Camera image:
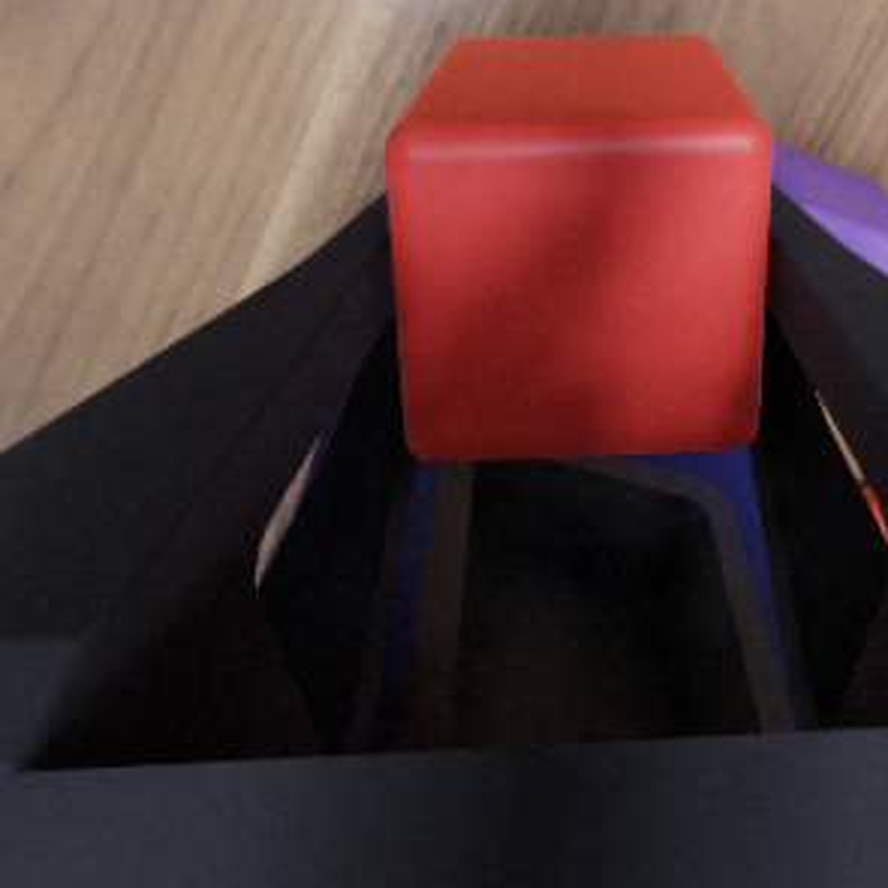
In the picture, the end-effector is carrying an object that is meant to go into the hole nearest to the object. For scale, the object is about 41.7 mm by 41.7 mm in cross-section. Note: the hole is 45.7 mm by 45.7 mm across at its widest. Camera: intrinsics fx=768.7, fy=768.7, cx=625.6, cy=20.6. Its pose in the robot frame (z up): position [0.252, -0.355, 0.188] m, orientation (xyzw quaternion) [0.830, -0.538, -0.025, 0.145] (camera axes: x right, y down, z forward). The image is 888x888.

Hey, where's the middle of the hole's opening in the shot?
[606, 596]

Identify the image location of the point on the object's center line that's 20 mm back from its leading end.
[582, 223]

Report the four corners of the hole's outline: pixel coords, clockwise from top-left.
[476, 439], [706, 503], [780, 807], [448, 744]

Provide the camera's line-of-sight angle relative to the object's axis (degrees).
54

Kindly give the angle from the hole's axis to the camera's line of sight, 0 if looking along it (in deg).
46

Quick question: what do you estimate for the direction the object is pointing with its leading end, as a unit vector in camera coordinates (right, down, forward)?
[0.00, 0.97, 0.23]

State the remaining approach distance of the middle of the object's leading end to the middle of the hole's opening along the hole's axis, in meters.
0.0367 m

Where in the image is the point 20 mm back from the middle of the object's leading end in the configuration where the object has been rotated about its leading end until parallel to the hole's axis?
[644, 234]

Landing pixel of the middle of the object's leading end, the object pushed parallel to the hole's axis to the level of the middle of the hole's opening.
[485, 546]

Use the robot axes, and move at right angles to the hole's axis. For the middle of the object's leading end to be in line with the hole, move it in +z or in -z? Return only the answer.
+z

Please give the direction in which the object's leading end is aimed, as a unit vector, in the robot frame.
[-0.91, -0.41, 0.04]

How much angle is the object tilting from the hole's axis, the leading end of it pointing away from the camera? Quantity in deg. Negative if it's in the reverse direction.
9

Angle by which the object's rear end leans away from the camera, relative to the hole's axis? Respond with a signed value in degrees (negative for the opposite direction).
-9

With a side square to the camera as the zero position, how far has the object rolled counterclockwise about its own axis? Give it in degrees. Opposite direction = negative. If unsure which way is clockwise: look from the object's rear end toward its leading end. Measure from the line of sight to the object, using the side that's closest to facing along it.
0

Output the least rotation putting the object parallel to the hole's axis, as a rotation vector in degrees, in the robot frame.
[0, -3, -25]

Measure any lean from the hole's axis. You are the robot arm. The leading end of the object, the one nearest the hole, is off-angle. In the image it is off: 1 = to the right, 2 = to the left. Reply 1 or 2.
1

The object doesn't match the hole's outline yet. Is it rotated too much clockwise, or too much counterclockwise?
It's rotated too much clockwise.

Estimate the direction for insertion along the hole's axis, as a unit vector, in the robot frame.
[-1.00, 0.00, 0.00]
